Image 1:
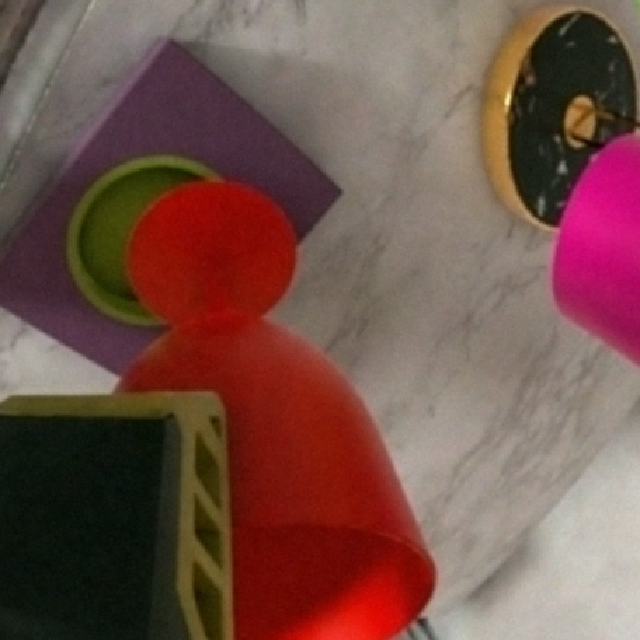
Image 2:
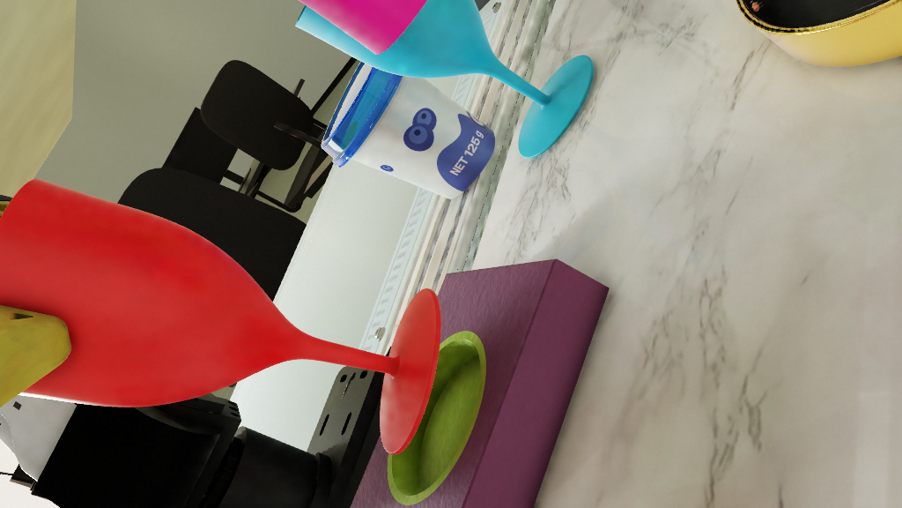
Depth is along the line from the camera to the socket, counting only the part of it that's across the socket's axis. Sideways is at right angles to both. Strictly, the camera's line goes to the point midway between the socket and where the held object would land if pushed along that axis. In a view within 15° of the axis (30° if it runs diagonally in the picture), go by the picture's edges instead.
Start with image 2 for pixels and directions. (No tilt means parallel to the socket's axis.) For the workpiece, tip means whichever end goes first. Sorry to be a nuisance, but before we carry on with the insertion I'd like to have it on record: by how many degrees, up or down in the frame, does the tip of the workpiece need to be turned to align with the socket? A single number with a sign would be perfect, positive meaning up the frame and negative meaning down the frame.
-11°

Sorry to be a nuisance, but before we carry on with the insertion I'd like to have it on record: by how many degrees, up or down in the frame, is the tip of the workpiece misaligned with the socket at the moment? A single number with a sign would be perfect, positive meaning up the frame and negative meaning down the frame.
+11°

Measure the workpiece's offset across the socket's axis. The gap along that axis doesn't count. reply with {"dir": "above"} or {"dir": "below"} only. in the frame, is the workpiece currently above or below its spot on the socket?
{"dir": "above"}

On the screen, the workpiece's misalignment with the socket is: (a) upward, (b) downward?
(a) upward

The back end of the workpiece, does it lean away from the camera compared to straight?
Yes

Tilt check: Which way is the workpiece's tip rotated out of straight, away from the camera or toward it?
The tip is rotated 5° toward the camera.

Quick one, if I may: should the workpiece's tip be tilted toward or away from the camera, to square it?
Away

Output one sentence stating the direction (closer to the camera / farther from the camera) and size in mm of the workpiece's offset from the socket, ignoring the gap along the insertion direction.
The workpiece is 14 mm closer to the camera.

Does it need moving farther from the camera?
Yes.

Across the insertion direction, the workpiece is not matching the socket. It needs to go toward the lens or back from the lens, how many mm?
Back from the lens, 14 mm.
